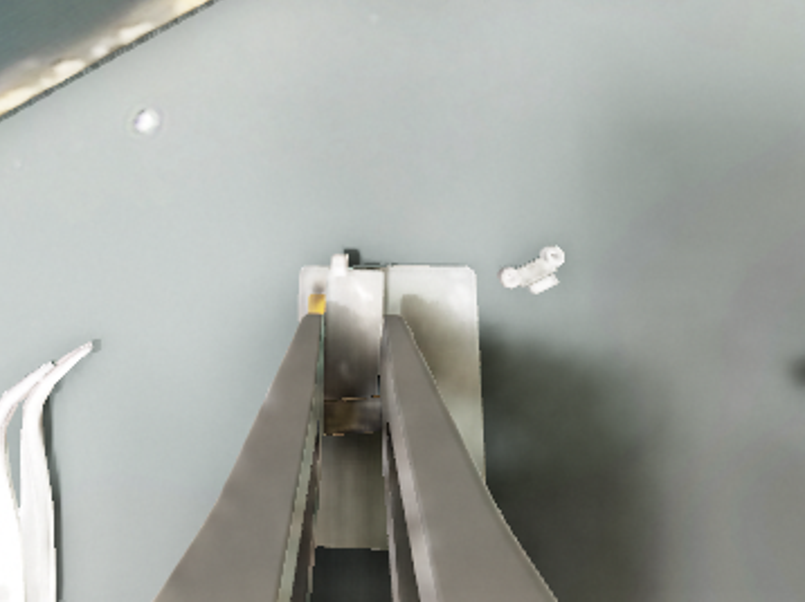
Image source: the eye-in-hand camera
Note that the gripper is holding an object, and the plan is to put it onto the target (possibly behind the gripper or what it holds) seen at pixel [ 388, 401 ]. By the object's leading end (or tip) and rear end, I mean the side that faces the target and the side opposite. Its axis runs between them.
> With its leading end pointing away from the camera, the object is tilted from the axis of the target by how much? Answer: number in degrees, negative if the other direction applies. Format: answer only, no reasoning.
0
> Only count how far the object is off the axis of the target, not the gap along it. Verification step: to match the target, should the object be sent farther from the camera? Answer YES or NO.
YES
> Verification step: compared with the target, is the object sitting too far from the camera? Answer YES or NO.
NO
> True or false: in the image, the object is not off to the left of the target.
False
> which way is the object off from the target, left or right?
left
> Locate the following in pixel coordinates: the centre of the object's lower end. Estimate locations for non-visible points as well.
(352, 345)
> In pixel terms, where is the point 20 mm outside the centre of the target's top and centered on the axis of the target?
(398, 456)
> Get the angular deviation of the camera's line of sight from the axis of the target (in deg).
20°
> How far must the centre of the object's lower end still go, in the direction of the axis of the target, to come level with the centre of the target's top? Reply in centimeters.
0.20 cm
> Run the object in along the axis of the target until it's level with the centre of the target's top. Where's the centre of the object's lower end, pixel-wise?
(352, 342)
